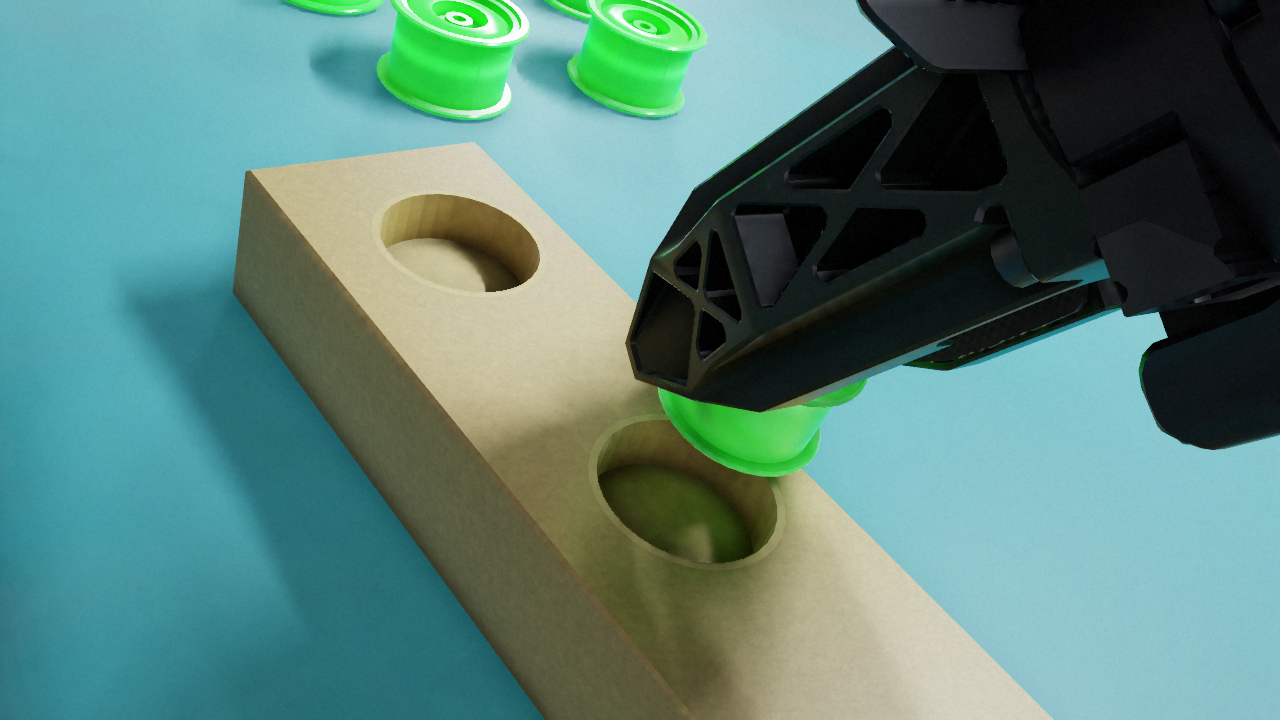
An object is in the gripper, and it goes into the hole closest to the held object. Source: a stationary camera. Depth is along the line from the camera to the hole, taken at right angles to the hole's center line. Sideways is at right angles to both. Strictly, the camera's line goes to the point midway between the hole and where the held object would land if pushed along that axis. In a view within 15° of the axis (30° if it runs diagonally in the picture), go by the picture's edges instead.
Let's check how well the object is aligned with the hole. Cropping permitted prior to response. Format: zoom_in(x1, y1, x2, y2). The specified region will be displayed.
zoom_in(420, 260, 870, 710)
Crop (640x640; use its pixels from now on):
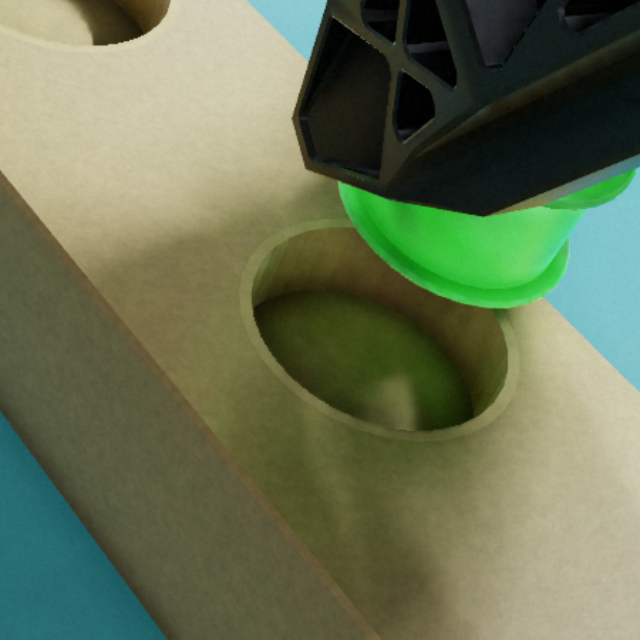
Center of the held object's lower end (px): (453, 211)
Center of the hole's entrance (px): (381, 323)
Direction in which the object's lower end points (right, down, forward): [-0.36, 0.69, 0.64]
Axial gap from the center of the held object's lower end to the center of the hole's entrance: 6 mm
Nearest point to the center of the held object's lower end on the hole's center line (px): (400, 284)
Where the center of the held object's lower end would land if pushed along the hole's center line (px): (434, 248)
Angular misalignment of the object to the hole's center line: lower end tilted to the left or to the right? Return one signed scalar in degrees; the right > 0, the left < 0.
-4
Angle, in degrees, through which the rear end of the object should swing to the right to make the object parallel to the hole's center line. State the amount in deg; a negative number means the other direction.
-4
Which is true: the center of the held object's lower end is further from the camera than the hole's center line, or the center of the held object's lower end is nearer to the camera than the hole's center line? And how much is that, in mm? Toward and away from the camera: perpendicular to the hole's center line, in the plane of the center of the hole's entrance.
14 mm further
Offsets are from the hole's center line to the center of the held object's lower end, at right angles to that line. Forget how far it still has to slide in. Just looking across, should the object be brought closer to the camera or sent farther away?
closer
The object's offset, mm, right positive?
2 mm
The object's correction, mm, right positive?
-2 mm
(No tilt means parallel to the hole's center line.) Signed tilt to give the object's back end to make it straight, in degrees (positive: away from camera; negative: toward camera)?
+2°
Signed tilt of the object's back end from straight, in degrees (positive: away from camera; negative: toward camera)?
-2°
